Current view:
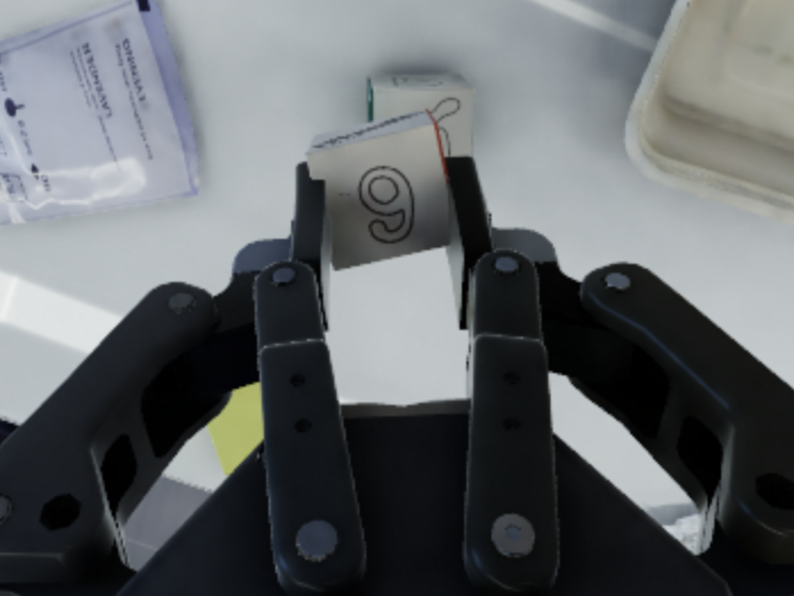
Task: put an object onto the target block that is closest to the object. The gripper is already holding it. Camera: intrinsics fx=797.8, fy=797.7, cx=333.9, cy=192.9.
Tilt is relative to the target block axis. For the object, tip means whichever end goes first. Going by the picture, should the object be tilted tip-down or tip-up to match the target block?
tip-up
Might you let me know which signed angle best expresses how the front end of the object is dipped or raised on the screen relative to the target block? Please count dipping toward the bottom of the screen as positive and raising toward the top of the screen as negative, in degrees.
+6°
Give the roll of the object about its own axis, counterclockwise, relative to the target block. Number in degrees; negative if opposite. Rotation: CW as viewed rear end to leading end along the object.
12
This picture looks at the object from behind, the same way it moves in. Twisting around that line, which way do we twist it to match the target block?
Clockwise.
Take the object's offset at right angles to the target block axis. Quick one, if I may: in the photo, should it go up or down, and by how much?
Up, 2.1 mm
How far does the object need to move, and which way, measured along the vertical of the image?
2.1 mm toward the top
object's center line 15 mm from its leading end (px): (383, 185)
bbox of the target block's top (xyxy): [370, 87, 475, 185]
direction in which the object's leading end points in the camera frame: [0.03, -0.20, 0.98]
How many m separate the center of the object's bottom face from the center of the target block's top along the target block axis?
Hard to tell from nearly end-on: probably 0.0260 to 0.0510 m. A side view would help.
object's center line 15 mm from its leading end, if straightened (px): (384, 191)
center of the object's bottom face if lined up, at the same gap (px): (434, 167)
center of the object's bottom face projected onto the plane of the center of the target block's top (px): (377, 143)
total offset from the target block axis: 0.0139 m
